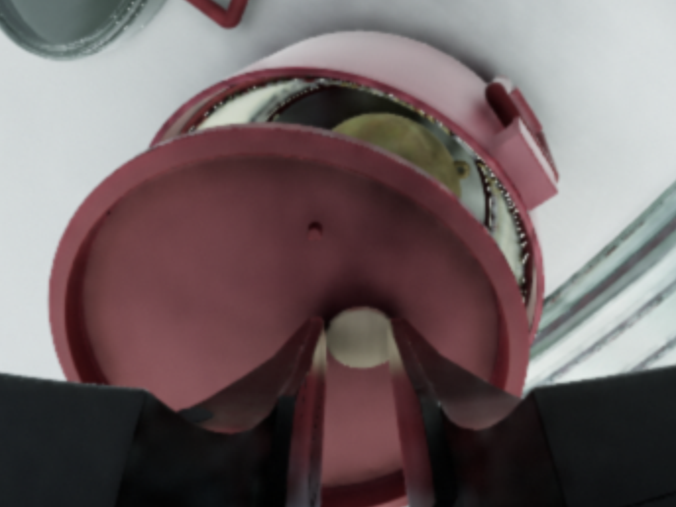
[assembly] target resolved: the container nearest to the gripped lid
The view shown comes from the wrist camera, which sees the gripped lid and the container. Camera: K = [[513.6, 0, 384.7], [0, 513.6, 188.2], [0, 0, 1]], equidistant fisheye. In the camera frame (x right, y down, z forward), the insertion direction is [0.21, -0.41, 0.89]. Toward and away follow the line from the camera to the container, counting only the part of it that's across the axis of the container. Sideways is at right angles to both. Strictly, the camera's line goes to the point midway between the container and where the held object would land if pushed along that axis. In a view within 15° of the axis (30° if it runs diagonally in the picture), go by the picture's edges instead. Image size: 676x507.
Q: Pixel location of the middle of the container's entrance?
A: (315, 290)
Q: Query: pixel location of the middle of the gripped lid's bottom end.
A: (282, 350)
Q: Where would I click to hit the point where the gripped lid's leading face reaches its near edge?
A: (375, 164)
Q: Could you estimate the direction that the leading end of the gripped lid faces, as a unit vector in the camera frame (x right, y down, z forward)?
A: [-0.04, -0.32, 0.95]
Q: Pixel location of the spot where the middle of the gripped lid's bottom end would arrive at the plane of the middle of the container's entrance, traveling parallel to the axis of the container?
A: (302, 314)
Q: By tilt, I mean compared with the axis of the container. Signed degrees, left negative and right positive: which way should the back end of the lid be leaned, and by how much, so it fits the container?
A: -9.8°
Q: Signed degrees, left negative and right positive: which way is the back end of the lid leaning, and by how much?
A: +9.8°
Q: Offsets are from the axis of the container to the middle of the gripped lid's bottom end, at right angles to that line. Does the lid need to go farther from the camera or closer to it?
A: Closer to the camera, by 12 mm.
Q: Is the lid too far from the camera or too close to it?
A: Too far from the camera, by 12 mm.
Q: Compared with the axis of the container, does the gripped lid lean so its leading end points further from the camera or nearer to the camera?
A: further
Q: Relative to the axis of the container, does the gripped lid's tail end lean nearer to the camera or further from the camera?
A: nearer
